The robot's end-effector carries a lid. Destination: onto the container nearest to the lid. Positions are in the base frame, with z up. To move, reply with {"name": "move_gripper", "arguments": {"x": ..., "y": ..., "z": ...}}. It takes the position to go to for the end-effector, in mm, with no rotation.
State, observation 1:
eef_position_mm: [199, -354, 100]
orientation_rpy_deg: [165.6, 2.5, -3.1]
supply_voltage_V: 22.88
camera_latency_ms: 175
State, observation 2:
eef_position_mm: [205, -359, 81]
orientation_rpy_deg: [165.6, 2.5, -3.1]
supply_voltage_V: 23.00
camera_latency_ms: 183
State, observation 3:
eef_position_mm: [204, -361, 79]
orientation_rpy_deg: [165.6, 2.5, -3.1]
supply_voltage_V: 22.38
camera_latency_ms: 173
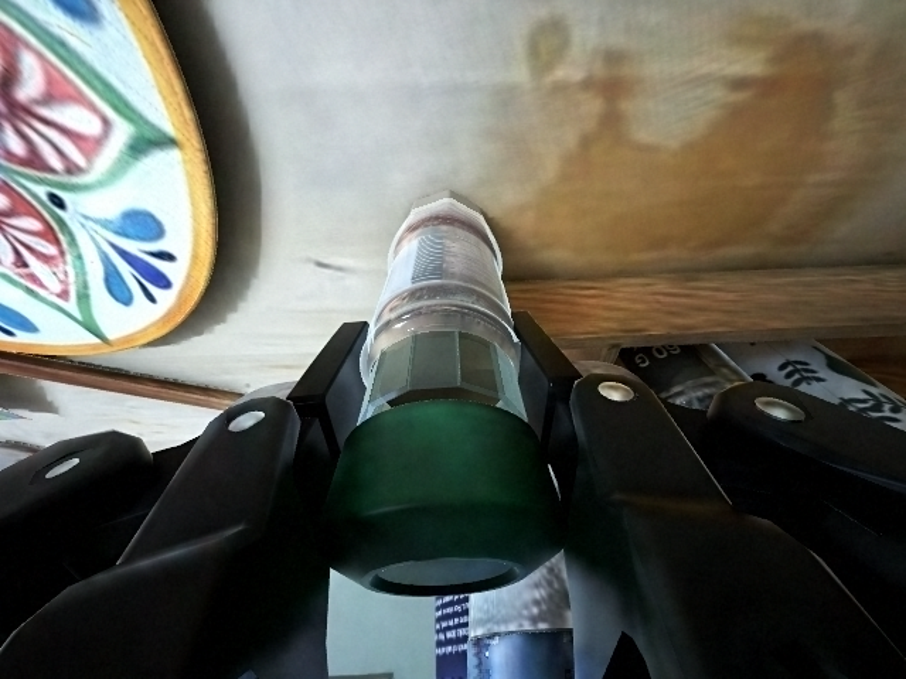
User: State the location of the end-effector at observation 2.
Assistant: [205, -359, 81]
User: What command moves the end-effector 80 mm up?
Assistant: {"name": "move_gripper", "arguments": {"x": 204, "y": -361, "z": 159}}
